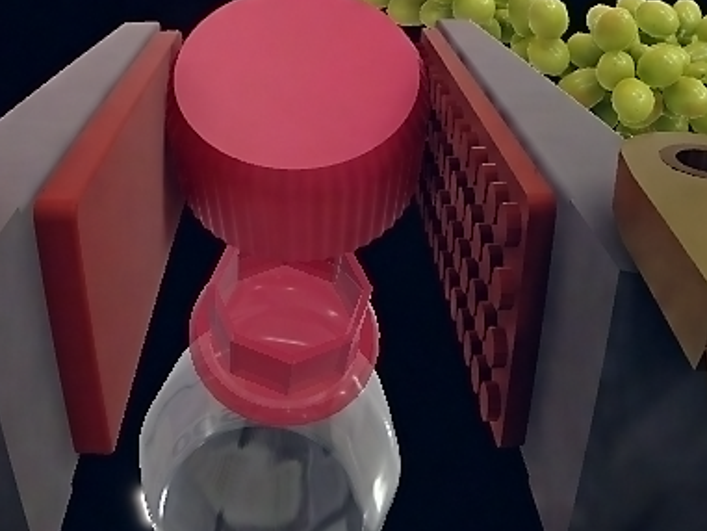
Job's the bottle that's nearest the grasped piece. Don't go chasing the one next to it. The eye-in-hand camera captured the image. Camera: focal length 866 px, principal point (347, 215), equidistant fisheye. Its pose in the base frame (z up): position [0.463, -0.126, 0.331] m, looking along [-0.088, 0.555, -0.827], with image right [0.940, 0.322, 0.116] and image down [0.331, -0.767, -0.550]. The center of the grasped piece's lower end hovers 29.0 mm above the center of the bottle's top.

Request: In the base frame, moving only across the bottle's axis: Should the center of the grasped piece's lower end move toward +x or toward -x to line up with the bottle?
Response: +x

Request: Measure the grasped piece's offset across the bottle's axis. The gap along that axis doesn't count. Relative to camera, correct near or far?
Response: Near

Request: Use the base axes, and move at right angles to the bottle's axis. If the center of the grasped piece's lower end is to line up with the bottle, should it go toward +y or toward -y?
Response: -y

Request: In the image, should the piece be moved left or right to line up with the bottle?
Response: Right

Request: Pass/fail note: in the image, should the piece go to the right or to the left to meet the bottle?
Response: To the right

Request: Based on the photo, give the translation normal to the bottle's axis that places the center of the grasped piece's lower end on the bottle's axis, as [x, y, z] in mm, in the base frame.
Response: [1.6, -2.3, 0.0]

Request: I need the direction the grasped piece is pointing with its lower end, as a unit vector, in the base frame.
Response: [0.08, 0.05, -1.00]

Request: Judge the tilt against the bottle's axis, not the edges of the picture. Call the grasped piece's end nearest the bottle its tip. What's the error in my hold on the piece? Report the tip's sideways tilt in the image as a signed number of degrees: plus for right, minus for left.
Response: 4.9°
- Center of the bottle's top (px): (290, 287)
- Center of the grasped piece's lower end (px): (298, 156)
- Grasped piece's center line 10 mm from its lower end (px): (297, 104)
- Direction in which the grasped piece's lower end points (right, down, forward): [-0.03, 0.54, 0.84]
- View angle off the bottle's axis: 28.9°
